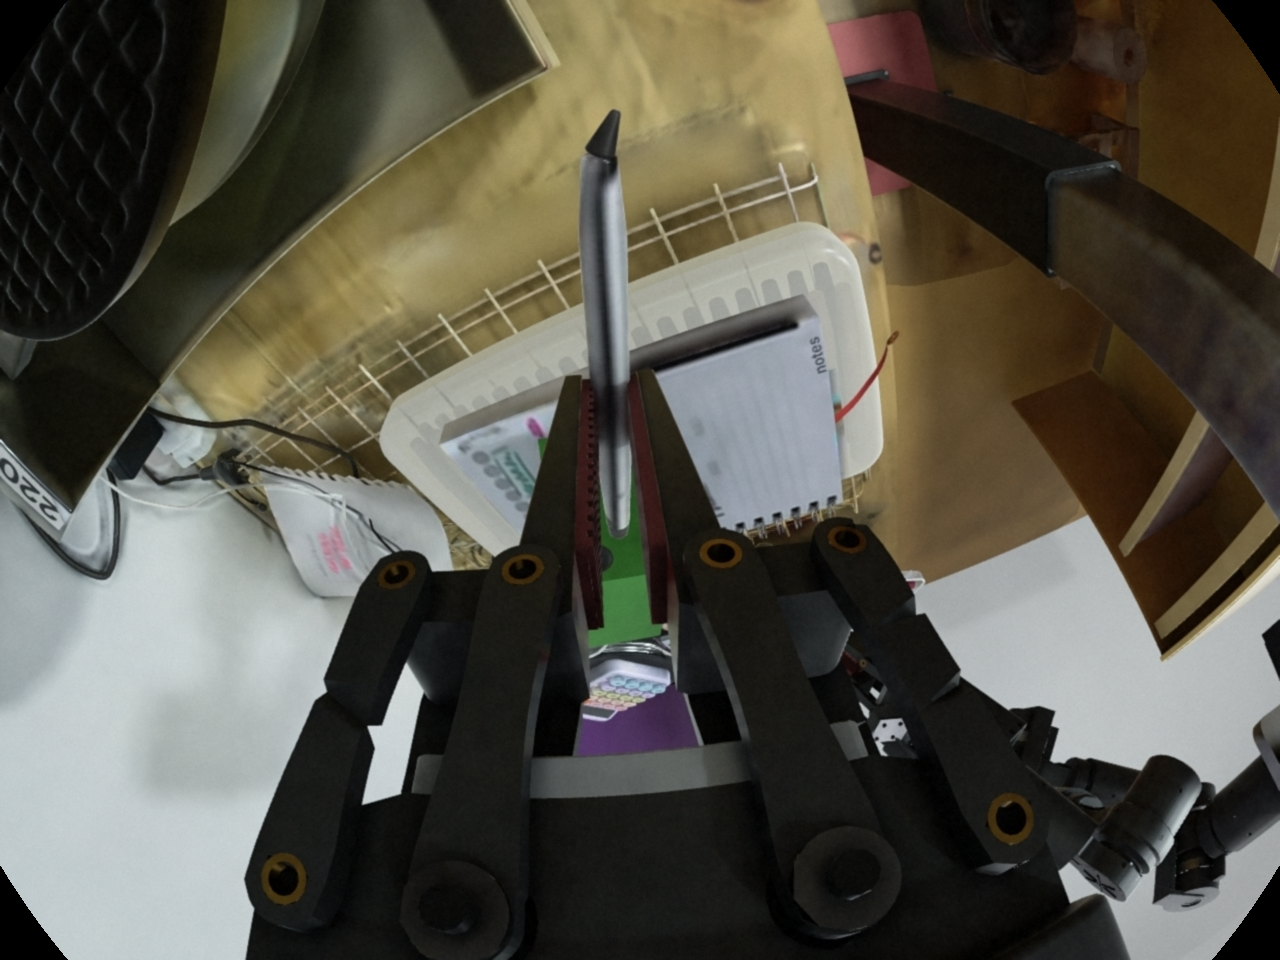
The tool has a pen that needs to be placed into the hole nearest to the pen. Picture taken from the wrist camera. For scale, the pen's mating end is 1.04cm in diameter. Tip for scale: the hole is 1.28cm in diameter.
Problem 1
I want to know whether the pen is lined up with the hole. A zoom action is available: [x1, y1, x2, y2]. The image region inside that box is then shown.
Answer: [530, 410, 740, 620]
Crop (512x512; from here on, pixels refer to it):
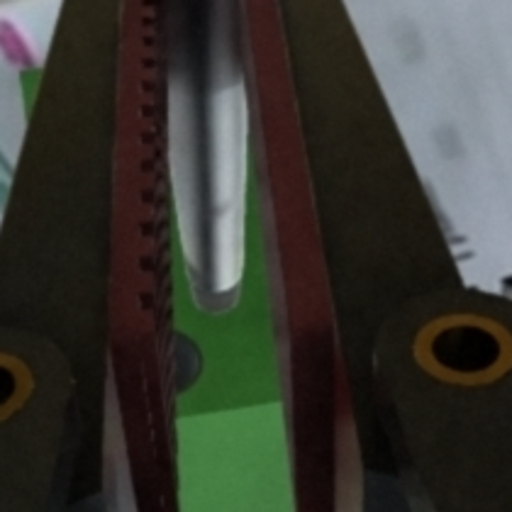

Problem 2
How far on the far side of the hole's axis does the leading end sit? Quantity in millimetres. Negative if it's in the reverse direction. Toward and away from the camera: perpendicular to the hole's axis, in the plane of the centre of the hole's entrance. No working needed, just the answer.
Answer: -3.9

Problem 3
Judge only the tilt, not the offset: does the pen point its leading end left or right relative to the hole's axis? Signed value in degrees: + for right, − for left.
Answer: +3

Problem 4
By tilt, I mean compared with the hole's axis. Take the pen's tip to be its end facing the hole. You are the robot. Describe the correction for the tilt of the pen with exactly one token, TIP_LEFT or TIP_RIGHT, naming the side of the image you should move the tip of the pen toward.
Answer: TIP_LEFT

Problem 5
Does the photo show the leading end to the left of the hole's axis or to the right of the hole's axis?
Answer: right

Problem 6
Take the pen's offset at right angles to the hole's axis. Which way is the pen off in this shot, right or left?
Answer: It's off to the right.

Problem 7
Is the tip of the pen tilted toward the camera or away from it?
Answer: away

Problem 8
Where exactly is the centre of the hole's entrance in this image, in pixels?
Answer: [160, 362]

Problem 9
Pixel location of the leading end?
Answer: [216, 295]

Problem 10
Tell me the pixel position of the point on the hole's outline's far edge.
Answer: [160, 331]

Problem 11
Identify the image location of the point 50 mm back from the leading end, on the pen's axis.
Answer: [202, 74]

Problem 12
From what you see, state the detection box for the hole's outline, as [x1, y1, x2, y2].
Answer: [122, 331, 198, 393]

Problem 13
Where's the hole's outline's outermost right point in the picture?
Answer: [198, 362]

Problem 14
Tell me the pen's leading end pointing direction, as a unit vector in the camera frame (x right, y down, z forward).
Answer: [0.00, 0.63, 0.78]

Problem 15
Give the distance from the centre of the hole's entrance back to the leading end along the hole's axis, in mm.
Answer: 24.1 mm

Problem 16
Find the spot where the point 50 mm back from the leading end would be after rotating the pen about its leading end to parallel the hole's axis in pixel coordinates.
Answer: [224, 54]

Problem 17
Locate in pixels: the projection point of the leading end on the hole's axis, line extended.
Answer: [158, 275]
